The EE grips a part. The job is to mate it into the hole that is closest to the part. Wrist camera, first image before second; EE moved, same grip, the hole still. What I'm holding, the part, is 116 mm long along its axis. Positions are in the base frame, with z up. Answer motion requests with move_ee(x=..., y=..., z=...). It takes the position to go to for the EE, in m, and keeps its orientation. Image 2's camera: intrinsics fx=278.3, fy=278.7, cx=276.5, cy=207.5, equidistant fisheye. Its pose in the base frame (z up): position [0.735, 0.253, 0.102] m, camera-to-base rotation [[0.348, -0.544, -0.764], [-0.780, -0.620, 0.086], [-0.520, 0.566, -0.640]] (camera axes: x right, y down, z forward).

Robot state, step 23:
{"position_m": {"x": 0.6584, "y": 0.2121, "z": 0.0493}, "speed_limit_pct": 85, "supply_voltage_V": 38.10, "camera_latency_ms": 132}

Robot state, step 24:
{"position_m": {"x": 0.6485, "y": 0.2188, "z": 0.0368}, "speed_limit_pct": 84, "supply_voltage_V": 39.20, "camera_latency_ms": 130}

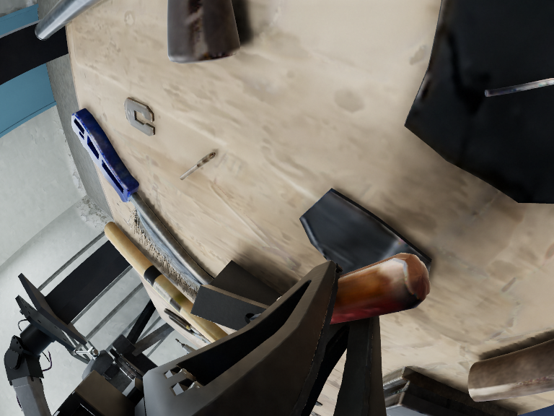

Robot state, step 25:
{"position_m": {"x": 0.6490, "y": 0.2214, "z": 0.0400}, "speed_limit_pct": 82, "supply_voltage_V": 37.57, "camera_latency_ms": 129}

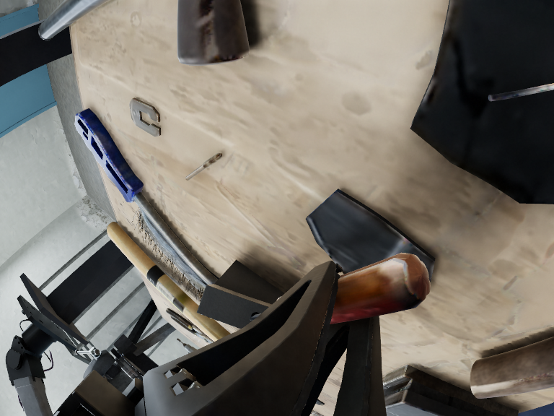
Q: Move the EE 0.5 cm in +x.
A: move_ee(x=0.6540, y=0.2214, z=0.0400)

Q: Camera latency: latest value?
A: 129 ms
